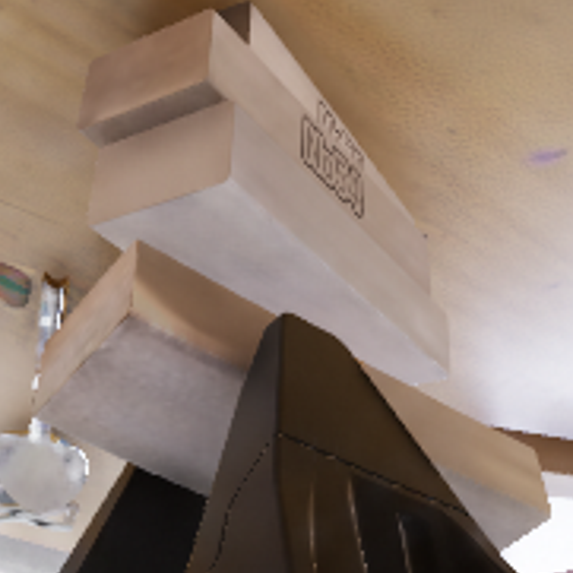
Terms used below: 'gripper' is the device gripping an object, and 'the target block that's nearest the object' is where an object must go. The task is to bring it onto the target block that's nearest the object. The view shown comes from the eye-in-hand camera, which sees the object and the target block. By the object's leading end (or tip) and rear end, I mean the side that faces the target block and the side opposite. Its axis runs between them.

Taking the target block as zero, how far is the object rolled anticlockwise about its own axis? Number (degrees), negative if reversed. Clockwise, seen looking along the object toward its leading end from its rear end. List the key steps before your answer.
Across its leading end, its midline runs from (88, 292) to (481, 486)
Matched to the target block, that would run from (157, 239) to (417, 520)
So it's rolled about 20° anticlockwise
Answer: 20

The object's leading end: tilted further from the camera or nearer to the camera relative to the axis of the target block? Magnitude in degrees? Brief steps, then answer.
If it were straight, the object would be seen about 68° from end-on
It's seen about 48° from end-on
Its rear end leans 68 - 48 = 20° nearer to the camera, so its leading end points further from the camera
Answer: Further, 20°

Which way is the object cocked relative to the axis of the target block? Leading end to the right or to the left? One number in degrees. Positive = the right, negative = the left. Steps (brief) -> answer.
Leading end at (307, 404)
10 mm back along its center line: (311, 456)
If it were straight, that would be at (305, 467)
The difference has a component of 5.1 px to the right
At about 7.04 px/mm, that's 5.1 / 7.04 = 0.7 mm
Its rear end leans asin(0.7 / 10) = 4° that way, so its leading end points to the left
Answer: -4

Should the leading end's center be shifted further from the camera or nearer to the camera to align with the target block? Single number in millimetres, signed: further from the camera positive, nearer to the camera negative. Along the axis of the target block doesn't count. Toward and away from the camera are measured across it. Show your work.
Leading end at (307, 404), target block at (292, 314)
Gap along the axis ≈ 19.3 mm
Pushed straight on, it lands at (309, 290)
Its miss has a component of 24.6 px nearer to the camera
Scale that way ≈ 2.86 px/mm
Offset = 24.6 / 2.86 = 8.6 mm
Answer: 8.6

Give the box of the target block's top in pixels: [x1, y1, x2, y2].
[81, 178, 454, 403]

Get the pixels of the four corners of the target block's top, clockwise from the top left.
(81, 226), (229, 178), (454, 378), (333, 403)

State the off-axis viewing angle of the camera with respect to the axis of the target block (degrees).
63°

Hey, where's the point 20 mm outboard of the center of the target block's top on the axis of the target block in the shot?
(289, 428)

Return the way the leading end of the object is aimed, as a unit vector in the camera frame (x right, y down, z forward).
[-0.04, -0.54, 0.84]
